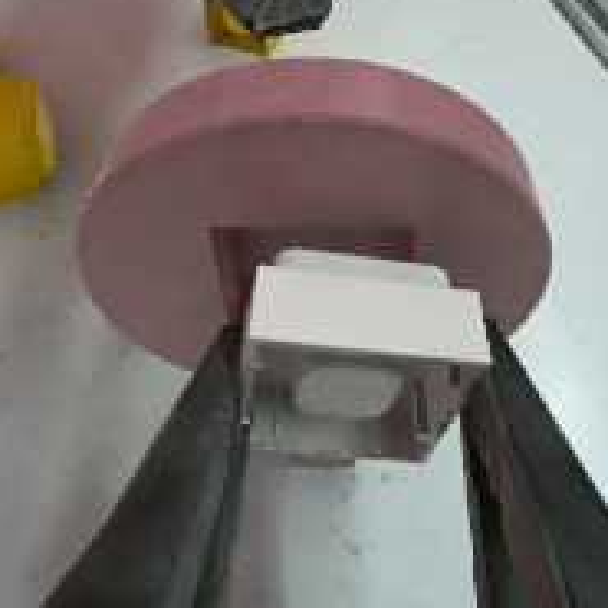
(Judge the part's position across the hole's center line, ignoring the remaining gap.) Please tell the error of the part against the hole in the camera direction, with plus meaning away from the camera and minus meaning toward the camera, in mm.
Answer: -5 mm

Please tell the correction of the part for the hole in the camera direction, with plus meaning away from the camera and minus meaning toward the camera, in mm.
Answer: +5 mm

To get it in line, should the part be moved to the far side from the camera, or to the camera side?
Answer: To the far side from the camera, 5 mm.

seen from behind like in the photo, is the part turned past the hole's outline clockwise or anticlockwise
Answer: clockwise

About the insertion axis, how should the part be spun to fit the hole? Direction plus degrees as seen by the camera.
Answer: CCW 12°

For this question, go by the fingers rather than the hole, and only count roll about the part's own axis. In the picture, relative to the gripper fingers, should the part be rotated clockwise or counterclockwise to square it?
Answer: It should be rotated counterclockwise.

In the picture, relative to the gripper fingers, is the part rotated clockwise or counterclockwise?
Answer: It's rotated clockwise.

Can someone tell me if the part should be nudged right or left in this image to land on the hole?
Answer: It should be nudged left.

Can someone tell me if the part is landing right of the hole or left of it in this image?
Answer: It's landing right of it.

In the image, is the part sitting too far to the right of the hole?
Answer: Yes
